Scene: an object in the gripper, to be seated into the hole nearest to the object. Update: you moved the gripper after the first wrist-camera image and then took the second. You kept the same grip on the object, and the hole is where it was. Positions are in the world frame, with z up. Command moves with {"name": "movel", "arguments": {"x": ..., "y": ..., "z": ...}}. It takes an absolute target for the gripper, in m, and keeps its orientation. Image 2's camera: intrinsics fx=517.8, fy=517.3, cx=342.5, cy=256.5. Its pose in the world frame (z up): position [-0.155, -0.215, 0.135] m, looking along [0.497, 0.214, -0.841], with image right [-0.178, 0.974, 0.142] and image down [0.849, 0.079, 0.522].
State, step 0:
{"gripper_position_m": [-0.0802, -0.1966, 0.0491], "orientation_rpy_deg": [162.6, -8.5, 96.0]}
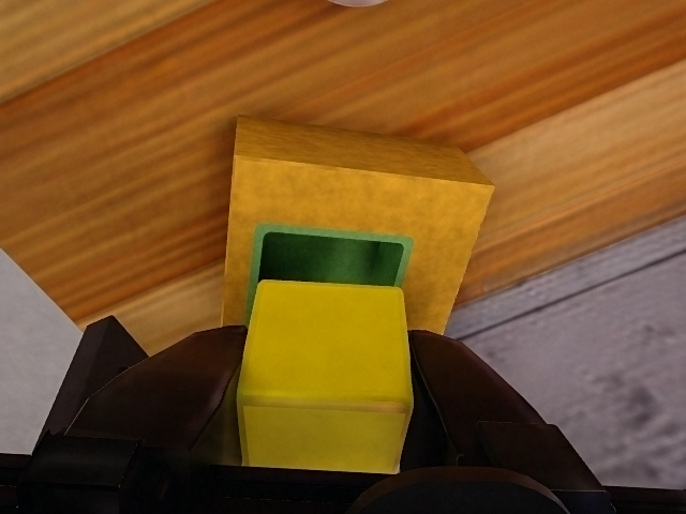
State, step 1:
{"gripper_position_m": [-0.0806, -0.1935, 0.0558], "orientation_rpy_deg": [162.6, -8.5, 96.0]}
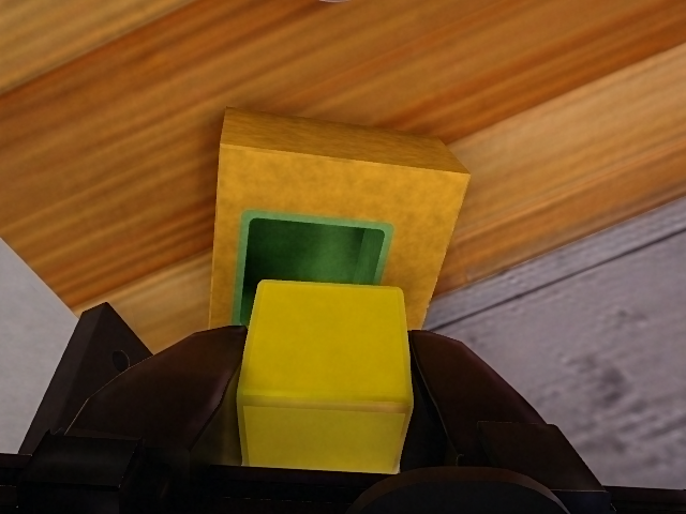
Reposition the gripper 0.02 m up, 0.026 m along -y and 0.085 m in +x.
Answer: {"name": "movel", "arguments": {"x": 0.0044, "y": -0.2195, "z": 0.0758}}
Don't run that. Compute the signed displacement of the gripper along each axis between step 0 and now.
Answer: [-0.0004, 0.0031, 0.0067]
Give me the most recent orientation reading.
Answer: [162.6, -8.5, 96.0]
